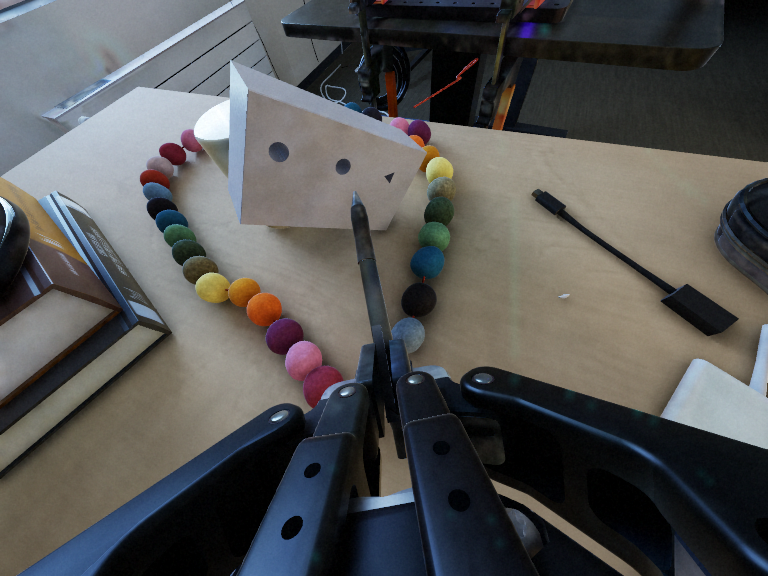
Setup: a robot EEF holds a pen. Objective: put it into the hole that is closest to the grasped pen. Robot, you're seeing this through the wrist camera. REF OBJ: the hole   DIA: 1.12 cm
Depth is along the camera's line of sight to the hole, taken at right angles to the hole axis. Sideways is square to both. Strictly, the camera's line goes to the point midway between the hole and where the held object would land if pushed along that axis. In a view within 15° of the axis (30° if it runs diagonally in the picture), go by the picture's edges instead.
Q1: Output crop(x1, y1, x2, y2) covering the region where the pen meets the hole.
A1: crop(310, 140, 420, 250)
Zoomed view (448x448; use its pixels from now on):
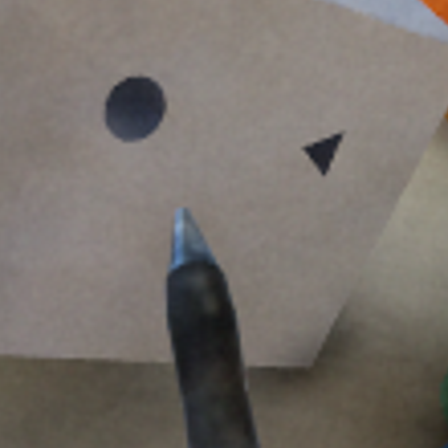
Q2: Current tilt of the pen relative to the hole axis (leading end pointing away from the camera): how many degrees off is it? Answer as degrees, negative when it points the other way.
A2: -2.1
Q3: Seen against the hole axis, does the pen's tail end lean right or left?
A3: left
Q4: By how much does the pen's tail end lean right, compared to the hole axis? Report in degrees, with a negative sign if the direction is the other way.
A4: -20.7
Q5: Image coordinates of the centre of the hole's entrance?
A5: (135, 109)
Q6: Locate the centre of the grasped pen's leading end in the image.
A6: (182, 212)
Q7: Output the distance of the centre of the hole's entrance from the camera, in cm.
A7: 18.7 cm
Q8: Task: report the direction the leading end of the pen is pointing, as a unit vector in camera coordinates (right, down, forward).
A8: [-0.19, -0.92, 0.34]
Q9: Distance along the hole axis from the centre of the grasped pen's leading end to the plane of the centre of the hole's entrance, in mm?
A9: 28 mm
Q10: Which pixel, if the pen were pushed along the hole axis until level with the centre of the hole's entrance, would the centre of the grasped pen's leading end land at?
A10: (111, 117)
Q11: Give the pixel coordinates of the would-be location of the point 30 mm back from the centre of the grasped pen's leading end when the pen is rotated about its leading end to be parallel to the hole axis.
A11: (274, 334)
